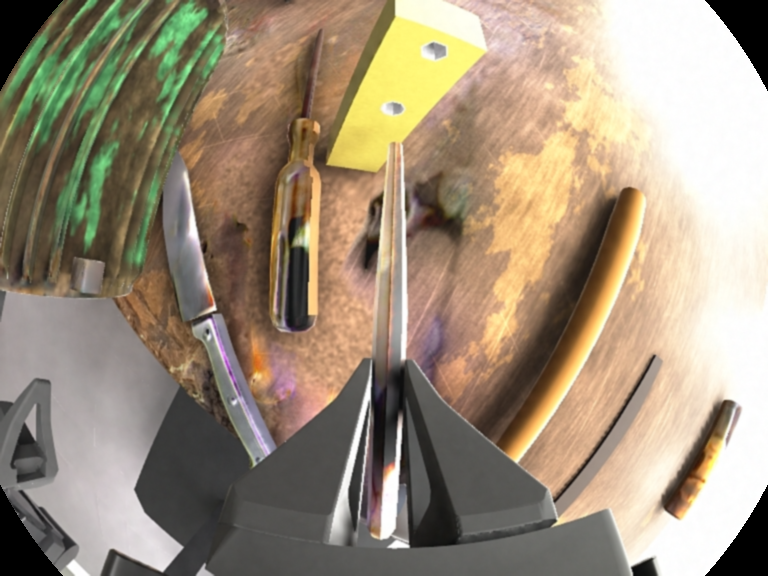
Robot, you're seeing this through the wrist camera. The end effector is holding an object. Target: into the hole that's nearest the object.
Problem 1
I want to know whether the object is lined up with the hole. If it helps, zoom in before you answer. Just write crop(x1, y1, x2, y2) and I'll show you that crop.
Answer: crop(320, 70, 480, 230)
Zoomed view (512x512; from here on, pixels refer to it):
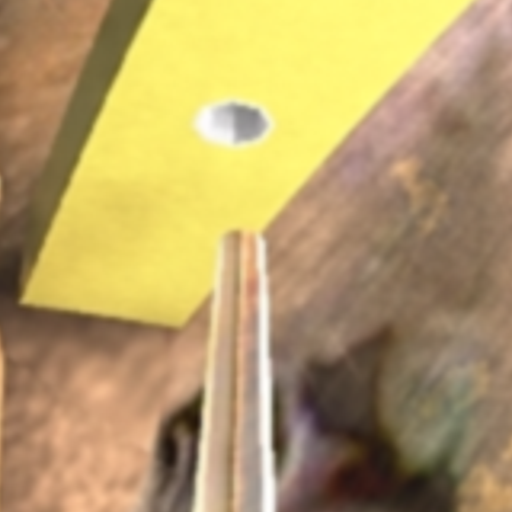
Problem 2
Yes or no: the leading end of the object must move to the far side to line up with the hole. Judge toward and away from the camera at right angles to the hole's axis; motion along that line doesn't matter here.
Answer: no
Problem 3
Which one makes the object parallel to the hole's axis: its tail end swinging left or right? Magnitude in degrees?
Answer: right, 0.3°
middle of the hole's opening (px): x=233, y=124
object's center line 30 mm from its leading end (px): x=235, y=449
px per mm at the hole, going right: 7.3
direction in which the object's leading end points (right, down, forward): [0.04, -1.00, 0.05]
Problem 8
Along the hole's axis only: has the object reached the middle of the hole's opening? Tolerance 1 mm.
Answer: no
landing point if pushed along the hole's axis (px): x=243, y=134
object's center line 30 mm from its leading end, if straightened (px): x=236, y=449
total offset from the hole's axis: 3 mm
